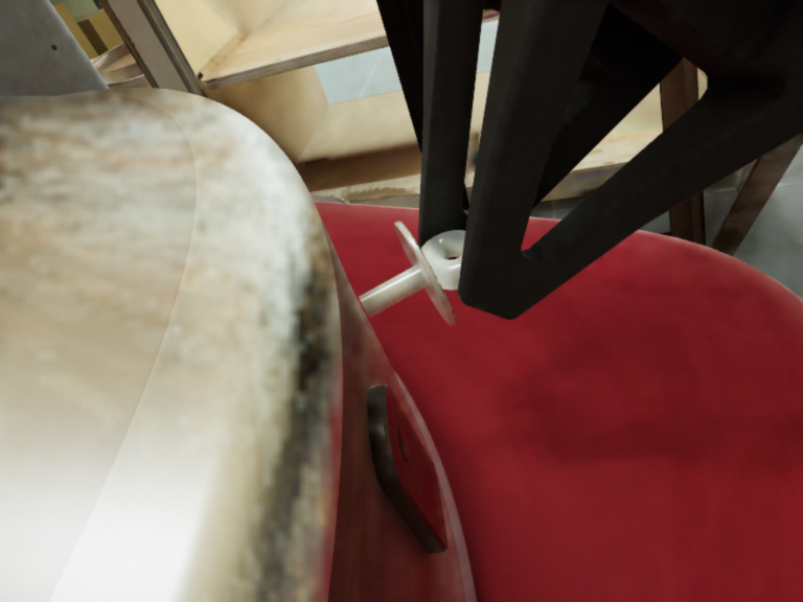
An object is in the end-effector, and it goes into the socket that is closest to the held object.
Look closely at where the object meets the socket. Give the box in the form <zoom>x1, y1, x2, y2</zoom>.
<zoom>350, 200, 520, 370</zoom>
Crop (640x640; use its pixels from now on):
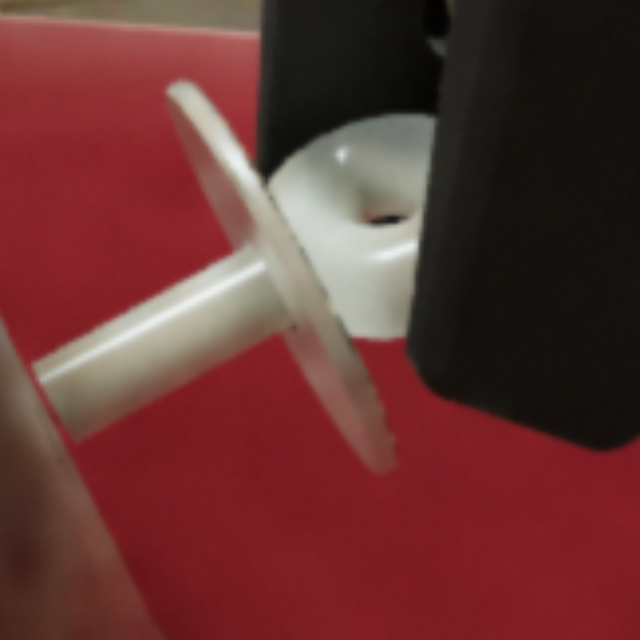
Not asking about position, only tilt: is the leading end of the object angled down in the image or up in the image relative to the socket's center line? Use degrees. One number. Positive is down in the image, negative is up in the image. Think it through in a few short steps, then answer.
Leading end at (53, 404)
20 mm back along its center line: (338, 247)
If it were straight, that would be at (347, 271)
The difference has a component of 25.1 px up in the image
At about 16.08 px/mm, that's 25.1 / 16.08 = 1.6 mm
Its back end leans asin(1.6 / 20) = 5° that way, so its leading end points down in the image
So: 5
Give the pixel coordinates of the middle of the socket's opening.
(37, 408)
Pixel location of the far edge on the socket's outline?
(38, 407)
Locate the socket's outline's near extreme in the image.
(36, 408)
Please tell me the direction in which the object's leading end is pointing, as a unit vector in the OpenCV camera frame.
[-0.87, 0.48, -0.02]
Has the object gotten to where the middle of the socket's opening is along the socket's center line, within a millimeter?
yes
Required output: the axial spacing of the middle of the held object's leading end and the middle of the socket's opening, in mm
1.0 mm
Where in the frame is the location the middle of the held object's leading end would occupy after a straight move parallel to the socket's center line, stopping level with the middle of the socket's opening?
(39, 410)
